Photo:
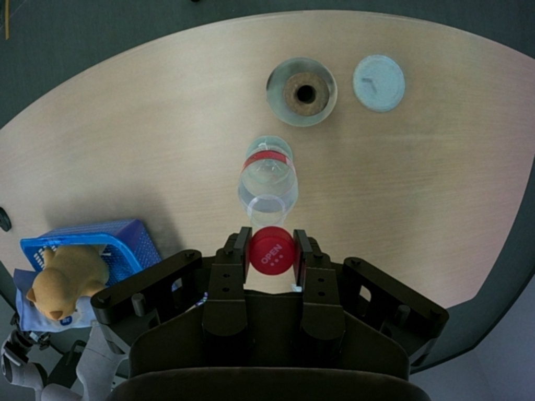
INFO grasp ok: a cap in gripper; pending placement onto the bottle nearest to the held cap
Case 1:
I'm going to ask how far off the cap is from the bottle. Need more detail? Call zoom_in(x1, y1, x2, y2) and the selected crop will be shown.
zoom_in(210, 180, 330, 300)
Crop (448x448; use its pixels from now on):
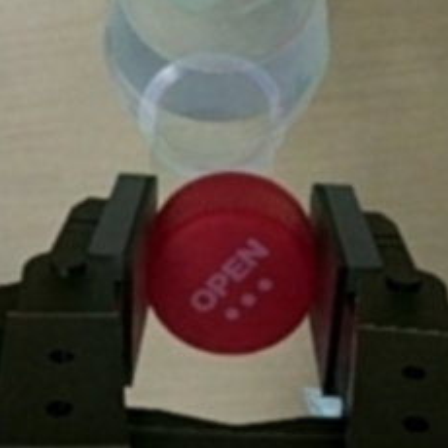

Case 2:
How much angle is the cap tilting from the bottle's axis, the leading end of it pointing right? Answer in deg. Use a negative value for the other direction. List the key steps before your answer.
Leading end at x=231, y=246
10 mm back along its center line: x=231, y=273
If it were straight, that would be at x=231, y=284
The difference has a component of 0.8 px left
At about 5.99 px/mm, that's 0.8 / 5.99 = 0.1 mm
Its back end leans asin(0.1 / 10) = 1° that way, so its leading end points right
Answer: 1

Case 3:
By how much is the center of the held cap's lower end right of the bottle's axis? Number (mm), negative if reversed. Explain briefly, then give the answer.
Leading end at x=231, y=246, bottle at x=212, y=120
Gap along the axis ≈ 40.5 mm
Pushed straight on, it lands at x=232, y=122
Its miss has a component of 19.4 px right
Scale that way ≈ 4.67 px/mm
Offset = 19.4 / 4.67 = 4.2 mm
Answer: 4.2

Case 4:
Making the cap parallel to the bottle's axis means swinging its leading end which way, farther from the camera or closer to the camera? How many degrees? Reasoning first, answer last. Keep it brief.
Leading end at x=231, y=246
10 mm back along its center line: x=231, y=273
If it were straight, that would be at x=231, y=284
The difference has a component of 9.6 px closer to the camera
At about 4.36 px/mm, that's 9.6 / 4.36 = 2.2 mm
Its back end leans asin(2.2 / 10) = 13° that way, so its leading end points farther from the camera
Answer: closer, 13°

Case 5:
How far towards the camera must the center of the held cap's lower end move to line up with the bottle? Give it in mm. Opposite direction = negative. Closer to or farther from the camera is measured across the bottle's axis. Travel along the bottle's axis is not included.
0.5
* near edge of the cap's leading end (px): x=234, y=171
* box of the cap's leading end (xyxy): [150, 171, 313, 314]
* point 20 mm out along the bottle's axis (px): x=210, y=175
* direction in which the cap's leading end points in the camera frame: [0.03, -0.29, 0.96]
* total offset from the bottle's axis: 4.2 mm
